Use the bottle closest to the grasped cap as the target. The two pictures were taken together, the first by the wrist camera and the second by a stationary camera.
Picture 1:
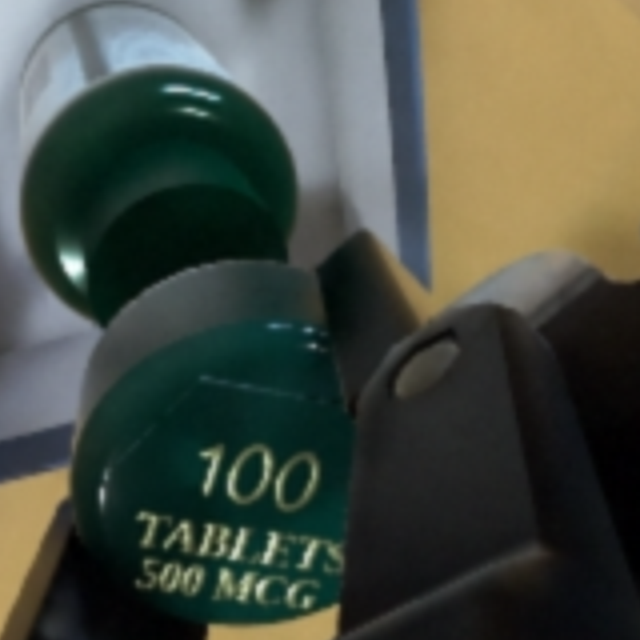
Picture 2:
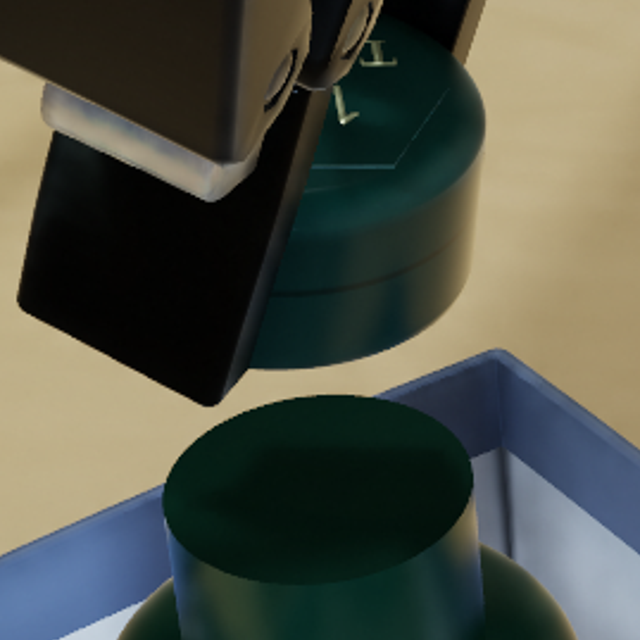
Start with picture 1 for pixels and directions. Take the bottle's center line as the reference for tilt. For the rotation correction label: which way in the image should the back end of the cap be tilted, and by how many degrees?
Right, 5°

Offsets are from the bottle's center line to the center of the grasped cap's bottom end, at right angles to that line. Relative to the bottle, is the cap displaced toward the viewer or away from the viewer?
Away from the viewer

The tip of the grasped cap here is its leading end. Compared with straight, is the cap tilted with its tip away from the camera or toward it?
It's tilted with its tip away from the camera.

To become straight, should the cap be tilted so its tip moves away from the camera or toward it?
It should be tilted so its tip moves toward the camera.

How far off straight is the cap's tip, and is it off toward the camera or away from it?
6°, away from the camera
